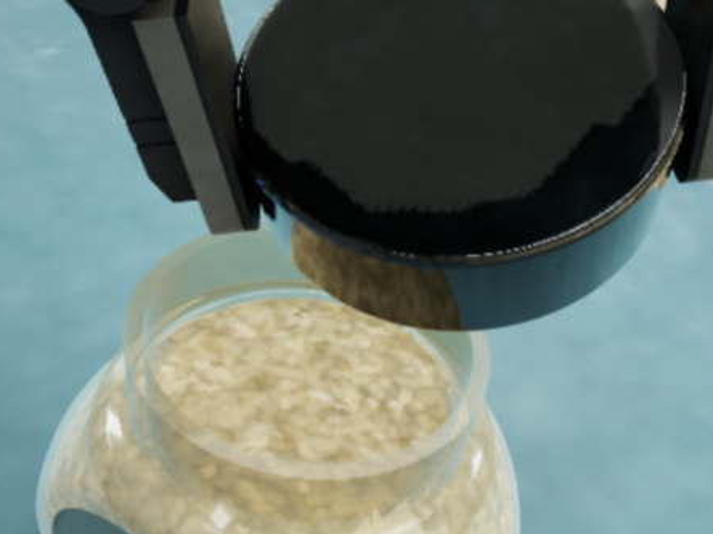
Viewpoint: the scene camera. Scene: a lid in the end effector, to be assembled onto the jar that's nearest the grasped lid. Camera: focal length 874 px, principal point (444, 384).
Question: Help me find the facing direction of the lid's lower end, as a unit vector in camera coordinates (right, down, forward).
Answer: [0.04, 0.43, 0.90]

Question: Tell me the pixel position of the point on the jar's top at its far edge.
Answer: (343, 225)

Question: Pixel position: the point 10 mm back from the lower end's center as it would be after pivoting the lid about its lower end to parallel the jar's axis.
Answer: (475, 102)

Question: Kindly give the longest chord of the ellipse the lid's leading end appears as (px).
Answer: 406 px

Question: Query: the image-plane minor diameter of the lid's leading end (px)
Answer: 319 px

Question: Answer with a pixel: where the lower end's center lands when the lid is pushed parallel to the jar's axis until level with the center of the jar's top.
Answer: (428, 282)

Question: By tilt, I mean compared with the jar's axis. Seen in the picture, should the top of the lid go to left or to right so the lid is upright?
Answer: right

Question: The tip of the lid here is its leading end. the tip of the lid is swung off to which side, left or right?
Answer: right

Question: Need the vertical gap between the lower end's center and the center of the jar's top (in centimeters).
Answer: 2.74 cm

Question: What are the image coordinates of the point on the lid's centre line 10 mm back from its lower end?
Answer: (459, 113)

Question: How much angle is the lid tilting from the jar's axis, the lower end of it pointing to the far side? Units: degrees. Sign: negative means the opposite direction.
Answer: 19

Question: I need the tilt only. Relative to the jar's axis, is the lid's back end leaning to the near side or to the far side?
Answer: near side

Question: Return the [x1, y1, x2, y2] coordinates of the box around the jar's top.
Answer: [122, 219, 488, 479]

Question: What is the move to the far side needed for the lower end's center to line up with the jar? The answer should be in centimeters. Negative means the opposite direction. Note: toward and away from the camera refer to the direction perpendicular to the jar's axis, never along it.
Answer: -1.92

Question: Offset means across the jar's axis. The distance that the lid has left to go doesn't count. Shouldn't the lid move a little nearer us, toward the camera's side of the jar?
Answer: Yes

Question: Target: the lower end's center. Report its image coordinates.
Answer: (460, 157)

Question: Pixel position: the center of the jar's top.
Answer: (314, 332)
